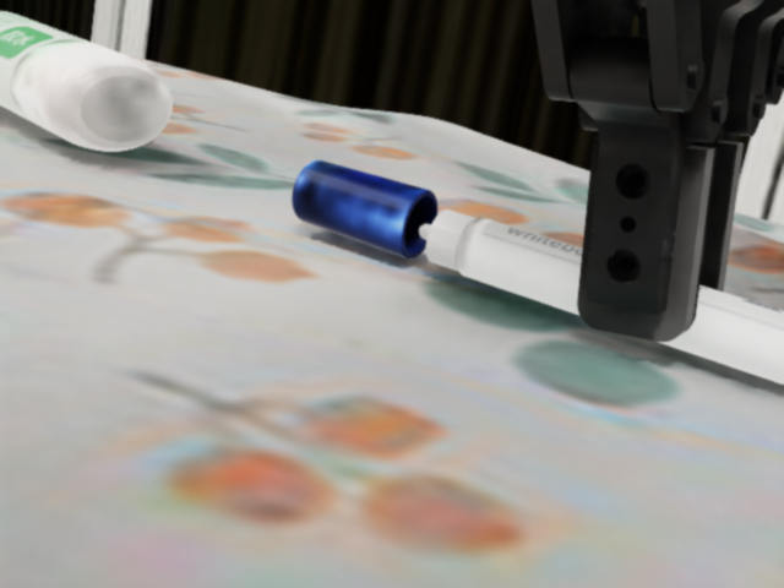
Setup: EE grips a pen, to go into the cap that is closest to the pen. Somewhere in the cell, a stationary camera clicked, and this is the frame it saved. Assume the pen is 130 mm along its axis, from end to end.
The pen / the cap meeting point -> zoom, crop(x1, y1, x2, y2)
crop(320, 60, 600, 340)
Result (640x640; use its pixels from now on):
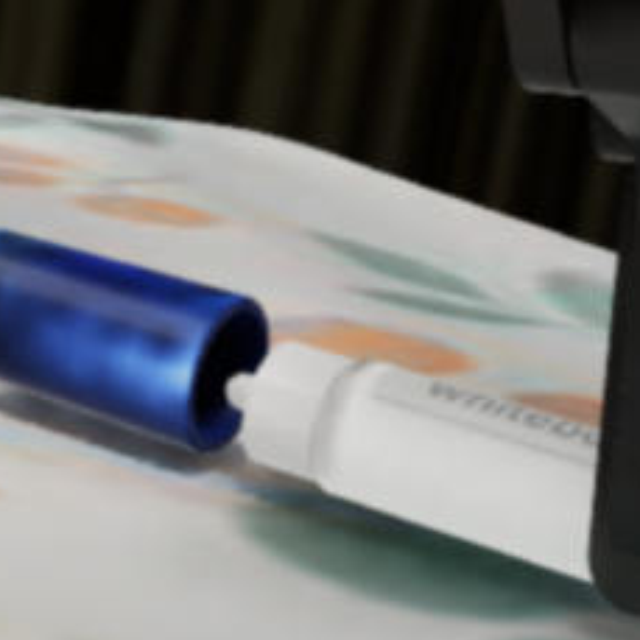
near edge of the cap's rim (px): (200, 367)
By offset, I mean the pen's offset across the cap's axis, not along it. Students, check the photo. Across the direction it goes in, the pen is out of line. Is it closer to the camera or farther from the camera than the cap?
Closer
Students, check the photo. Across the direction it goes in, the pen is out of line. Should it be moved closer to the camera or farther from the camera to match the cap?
Farther
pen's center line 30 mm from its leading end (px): (500, 474)
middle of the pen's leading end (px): (228, 386)
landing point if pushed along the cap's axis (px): (221, 383)
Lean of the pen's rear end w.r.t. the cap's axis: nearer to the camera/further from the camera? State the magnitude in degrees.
0 degrees
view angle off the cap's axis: 64 degrees
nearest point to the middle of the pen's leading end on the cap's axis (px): (237, 379)
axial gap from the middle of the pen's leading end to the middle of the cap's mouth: 1 mm
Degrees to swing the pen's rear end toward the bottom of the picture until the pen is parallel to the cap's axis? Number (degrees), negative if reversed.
0
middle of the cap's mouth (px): (229, 376)
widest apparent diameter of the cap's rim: 138 px
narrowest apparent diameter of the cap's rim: 60 px
